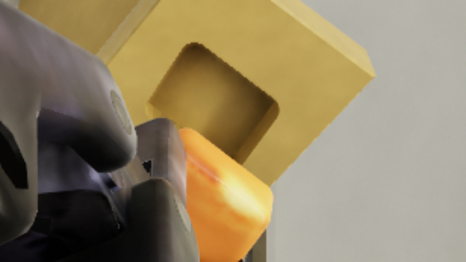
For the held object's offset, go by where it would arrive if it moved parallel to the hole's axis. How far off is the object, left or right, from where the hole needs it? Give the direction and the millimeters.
2 mm left

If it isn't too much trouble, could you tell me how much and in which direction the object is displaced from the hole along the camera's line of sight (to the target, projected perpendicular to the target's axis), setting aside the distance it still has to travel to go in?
1 mm toward the camera

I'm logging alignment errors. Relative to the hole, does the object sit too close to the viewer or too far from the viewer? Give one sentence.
It sits too close to the viewer.

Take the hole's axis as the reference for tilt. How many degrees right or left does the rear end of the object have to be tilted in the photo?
4° right.

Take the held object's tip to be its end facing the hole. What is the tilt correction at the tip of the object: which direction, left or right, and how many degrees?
Left, 4°

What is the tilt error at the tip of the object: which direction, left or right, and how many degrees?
Right, 4°
